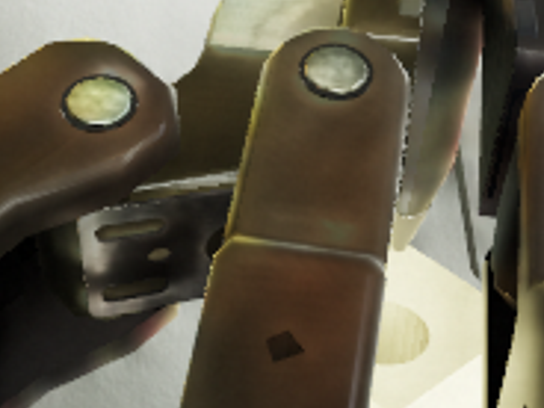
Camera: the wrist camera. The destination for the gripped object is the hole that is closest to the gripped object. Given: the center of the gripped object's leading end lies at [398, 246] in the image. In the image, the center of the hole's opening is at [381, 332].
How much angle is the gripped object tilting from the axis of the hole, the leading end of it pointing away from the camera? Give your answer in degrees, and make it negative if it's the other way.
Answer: +12
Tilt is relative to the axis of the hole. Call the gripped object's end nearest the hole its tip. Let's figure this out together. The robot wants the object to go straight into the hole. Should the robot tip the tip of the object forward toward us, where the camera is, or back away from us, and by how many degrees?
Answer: Forward toward us, 12 degrees.
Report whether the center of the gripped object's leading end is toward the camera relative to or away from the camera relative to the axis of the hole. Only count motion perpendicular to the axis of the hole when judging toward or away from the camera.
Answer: away
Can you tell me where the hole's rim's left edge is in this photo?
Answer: [333, 325]
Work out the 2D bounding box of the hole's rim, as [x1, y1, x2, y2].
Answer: [333, 300, 430, 365]
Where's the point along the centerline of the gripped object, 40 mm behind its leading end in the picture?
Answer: [441, 26]
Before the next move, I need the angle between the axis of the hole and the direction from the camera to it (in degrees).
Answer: 48 degrees
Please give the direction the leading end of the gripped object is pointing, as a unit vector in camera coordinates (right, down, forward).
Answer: [-0.10, 0.64, 0.77]
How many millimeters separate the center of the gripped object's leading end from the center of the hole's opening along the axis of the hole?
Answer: 14.2 mm
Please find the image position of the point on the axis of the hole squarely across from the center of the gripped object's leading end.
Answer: [392, 255]
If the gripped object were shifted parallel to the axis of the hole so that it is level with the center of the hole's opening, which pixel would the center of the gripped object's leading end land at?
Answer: [387, 322]
